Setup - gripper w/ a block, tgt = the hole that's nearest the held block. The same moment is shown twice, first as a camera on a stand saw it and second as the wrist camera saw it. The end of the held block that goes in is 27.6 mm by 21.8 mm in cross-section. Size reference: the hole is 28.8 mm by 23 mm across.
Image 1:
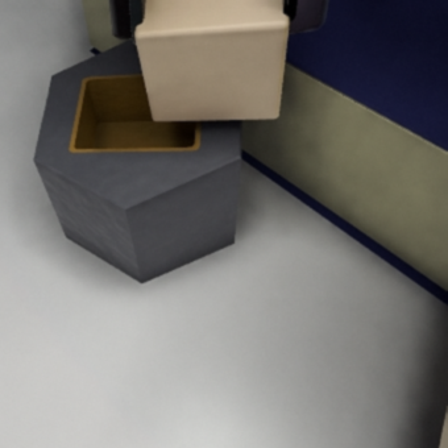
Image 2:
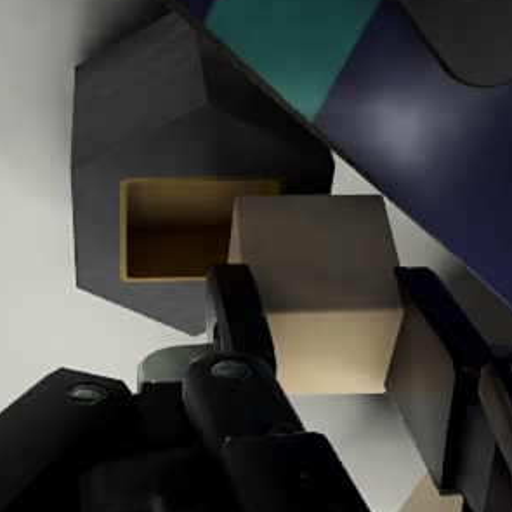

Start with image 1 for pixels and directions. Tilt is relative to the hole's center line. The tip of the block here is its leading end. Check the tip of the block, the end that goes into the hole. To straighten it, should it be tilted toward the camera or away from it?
Toward the camera
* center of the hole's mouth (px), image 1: [136, 111]
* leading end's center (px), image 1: [215, 82]
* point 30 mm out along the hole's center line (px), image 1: [121, 12]
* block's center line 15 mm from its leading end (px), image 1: [216, 37]
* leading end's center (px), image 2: [301, 237]
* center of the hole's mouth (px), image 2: [200, 231]
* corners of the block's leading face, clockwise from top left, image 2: [234, 193], [383, 191], [362, 277], [225, 279]
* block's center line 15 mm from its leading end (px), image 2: [313, 294]
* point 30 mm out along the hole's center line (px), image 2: [213, 336]
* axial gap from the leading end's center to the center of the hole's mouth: 6 mm
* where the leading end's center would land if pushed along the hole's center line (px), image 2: [296, 218]
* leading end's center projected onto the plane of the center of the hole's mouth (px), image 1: [215, 100]
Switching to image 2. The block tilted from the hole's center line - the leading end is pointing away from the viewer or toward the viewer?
toward
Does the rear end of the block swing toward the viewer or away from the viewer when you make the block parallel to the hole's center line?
toward
